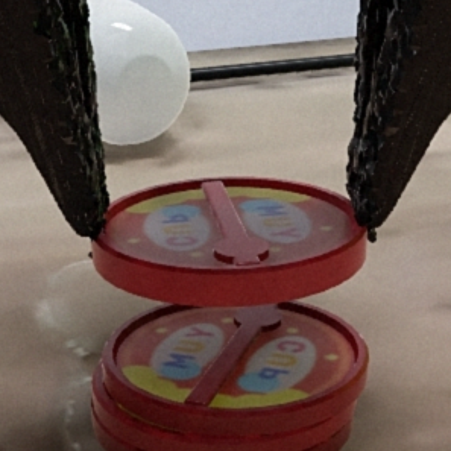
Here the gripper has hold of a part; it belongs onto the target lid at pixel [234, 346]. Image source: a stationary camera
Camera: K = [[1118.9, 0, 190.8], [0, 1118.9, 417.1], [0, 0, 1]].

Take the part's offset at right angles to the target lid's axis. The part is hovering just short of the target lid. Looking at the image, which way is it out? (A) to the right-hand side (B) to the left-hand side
B
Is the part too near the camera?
No
